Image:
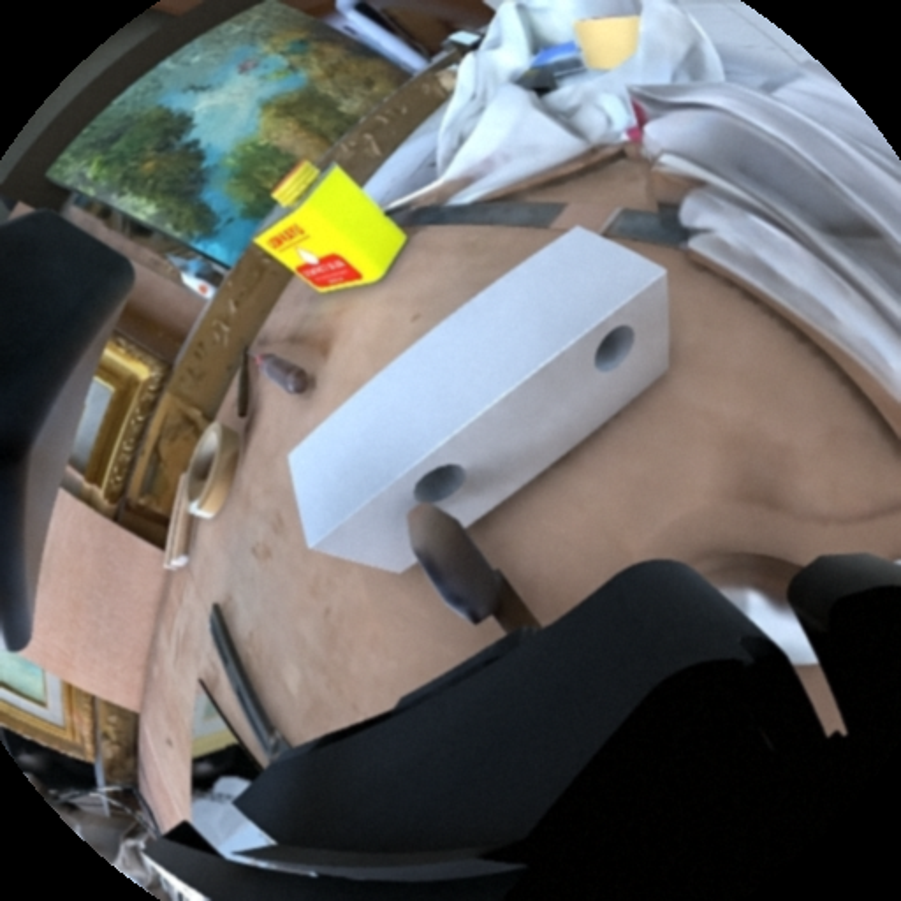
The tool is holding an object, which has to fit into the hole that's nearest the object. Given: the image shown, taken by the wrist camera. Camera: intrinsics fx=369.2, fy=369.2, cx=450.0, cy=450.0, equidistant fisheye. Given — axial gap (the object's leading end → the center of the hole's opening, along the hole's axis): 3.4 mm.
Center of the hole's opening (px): x=440, y=484
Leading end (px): x=417, y=510
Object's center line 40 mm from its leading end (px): x=489, y=611
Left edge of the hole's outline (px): x=414, y=497
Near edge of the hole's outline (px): x=433, y=469
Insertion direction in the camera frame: [-0.42, -0.68, 0.60]
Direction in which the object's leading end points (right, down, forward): [-0.56, -0.72, 0.42]
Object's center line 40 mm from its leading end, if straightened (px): x=472, y=618
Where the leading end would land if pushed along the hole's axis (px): x=414, y=502
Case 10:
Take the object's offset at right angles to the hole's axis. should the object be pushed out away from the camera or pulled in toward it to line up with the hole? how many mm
pulled in toward the camera, 2 mm
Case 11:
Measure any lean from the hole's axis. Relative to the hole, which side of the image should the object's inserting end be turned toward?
Right
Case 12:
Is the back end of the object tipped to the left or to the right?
right
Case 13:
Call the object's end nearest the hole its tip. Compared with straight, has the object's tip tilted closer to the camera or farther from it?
Closer to the camera.
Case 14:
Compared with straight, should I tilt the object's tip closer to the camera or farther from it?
Farther from the camera.
